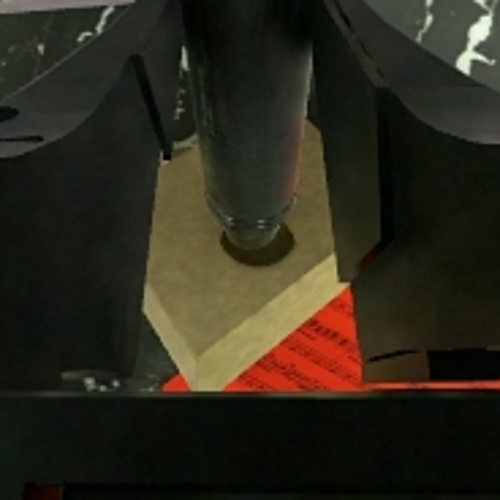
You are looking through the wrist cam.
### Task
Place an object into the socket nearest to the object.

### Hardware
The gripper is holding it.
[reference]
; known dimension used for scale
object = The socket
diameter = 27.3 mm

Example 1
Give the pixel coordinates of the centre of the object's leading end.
x=250, y=226

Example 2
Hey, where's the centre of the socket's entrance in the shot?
x=257, y=229

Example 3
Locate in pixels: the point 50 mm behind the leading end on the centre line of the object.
x=249, y=141

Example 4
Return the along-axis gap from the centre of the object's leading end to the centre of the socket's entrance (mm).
2 mm

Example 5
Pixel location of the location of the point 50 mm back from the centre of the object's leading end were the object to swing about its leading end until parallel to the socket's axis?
x=250, y=129

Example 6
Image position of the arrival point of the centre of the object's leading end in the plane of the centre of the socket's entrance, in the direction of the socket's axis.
x=250, y=229

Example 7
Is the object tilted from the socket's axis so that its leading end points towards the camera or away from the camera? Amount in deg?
Away, 5°

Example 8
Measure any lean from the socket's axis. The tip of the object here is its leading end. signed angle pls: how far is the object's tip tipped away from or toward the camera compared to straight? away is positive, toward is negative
+5°

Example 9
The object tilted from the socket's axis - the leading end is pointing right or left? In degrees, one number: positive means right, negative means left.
0
